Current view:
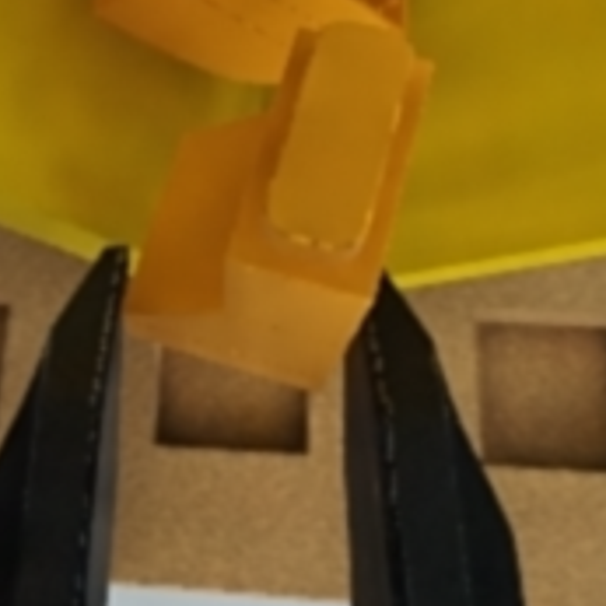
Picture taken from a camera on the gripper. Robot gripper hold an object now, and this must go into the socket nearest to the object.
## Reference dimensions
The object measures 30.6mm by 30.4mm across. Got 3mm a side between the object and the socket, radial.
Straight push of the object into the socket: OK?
No. Roll the object 14° counterclockwise, as seen from its tail end. Shift the object 3.6 mm left. Then slide it straight in.
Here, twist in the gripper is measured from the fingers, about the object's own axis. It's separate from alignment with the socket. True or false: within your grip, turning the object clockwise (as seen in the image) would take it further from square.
True
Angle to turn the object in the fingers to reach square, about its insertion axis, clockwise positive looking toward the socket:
-16°
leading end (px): [250, 273]
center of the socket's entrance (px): [231, 372]
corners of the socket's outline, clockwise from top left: [159, 296], [310, 301], [309, 455], [149, 445]
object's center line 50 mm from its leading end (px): [265, 110]
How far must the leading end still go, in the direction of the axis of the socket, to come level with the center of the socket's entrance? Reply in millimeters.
Can't tell exactly from nearly end-on: roughly 58 to 78 mm. A look from the side would help.
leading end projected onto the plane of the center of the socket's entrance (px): [246, 367]
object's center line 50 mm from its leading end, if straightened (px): [256, 115]
